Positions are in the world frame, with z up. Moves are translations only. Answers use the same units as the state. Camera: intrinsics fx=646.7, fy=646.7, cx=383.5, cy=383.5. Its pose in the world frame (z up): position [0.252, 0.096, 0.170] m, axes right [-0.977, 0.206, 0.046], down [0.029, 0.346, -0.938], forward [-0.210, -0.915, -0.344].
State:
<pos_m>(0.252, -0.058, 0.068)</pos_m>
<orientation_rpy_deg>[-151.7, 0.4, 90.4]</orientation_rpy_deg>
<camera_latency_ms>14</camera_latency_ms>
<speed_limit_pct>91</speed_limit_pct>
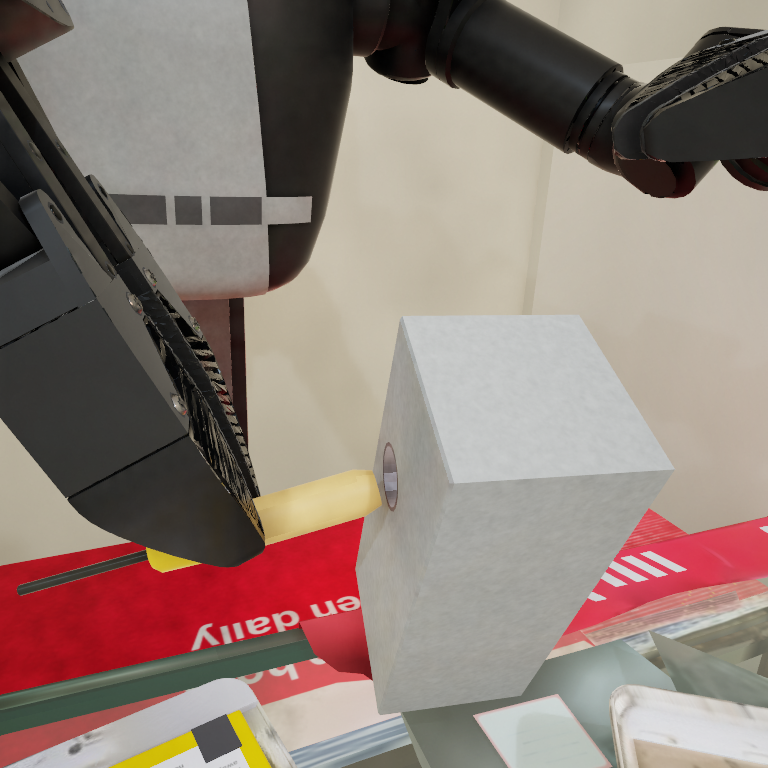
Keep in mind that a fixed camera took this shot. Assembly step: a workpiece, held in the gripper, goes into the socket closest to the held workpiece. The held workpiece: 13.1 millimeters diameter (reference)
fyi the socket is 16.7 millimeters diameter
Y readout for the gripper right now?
-0.058 m
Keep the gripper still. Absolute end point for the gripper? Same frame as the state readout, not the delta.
(0.252, -0.058, 0.068)
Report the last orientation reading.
[-151.7, 0.4, 90.4]
